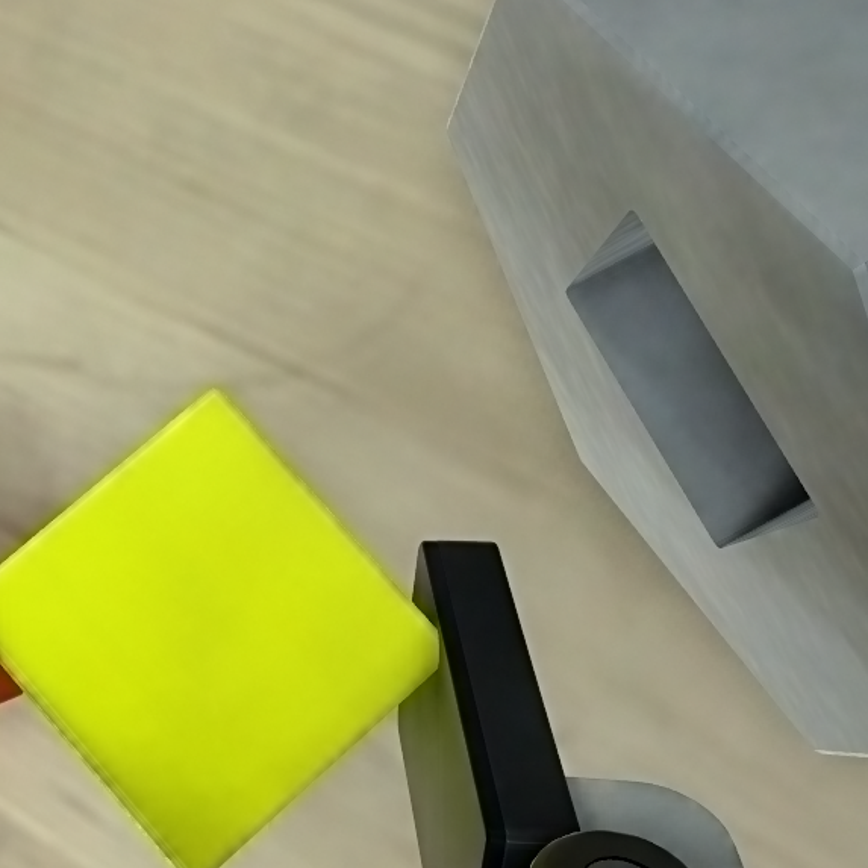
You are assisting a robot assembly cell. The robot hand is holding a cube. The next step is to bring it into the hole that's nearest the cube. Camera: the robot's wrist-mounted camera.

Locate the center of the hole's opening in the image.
[678, 391]
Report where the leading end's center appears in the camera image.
[316, 544]
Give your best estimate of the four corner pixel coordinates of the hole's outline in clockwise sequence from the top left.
[632, 206], [821, 516], [717, 549], [564, 291]
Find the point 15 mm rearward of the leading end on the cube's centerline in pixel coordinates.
[193, 652]
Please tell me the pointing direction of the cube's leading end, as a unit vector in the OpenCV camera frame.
[0.75, -0.63, 0.19]
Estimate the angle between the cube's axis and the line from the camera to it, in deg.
79
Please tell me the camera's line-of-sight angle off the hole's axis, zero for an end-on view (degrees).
72
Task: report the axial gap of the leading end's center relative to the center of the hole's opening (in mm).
37.2
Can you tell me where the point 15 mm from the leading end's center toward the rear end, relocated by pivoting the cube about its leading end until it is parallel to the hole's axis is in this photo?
[172, 622]
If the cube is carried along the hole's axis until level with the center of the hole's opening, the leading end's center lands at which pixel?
[667, 354]
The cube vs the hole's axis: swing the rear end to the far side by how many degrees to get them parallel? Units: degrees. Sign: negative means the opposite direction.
6
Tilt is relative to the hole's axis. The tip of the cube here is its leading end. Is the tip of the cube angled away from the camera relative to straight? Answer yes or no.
yes
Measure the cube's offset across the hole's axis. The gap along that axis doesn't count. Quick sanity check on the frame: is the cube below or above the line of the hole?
Above
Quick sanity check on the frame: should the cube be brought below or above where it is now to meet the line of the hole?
Below
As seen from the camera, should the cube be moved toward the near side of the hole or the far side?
far
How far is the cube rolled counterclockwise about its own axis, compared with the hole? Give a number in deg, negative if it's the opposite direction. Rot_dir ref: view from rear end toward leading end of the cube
2
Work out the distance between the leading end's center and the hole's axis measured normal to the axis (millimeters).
4.4
